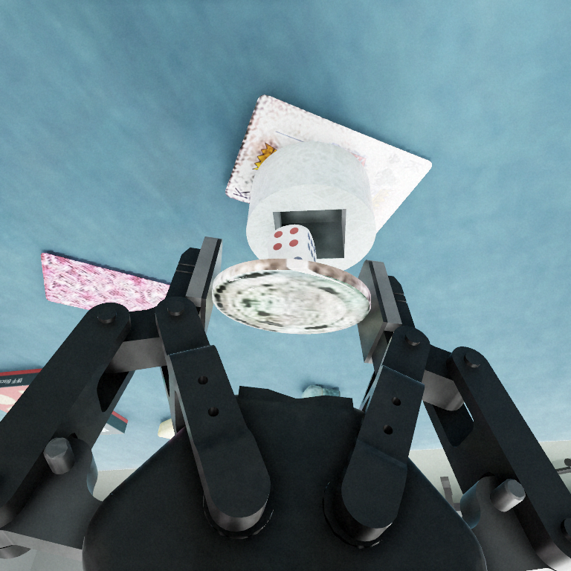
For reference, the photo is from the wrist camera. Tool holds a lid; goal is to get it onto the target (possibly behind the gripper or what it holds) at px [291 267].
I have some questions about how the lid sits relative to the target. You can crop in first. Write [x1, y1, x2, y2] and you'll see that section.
[170, 190, 400, 420]
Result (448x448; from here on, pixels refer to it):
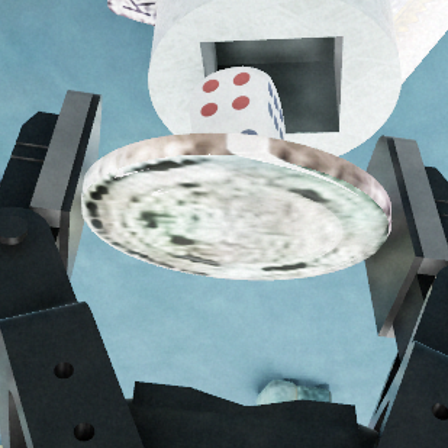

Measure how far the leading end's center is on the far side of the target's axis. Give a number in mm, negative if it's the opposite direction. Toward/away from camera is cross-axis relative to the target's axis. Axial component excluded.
-4.8

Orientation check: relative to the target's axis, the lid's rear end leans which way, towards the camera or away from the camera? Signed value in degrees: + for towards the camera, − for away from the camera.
-11

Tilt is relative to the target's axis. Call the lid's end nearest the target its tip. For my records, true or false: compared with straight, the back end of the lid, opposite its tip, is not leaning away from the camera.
False

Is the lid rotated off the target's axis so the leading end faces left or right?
Right

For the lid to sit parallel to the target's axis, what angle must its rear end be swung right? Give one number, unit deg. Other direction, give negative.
2
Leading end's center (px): [235, 210]
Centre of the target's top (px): [237, 150]
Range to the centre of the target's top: 16.7 cm
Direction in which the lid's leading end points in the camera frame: [0.08, -0.89, 0.44]
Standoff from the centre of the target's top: 19.7 mm
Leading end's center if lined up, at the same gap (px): [234, 224]
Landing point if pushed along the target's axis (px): [237, 135]
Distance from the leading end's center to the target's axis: 4.8 mm
